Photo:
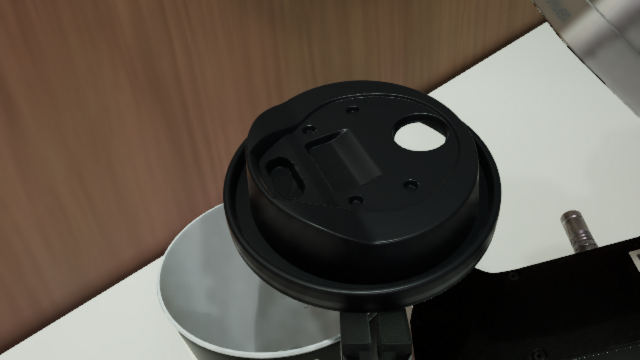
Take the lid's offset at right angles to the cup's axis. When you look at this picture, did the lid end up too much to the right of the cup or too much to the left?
right
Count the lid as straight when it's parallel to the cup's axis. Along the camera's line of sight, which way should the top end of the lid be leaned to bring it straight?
Away from the camera
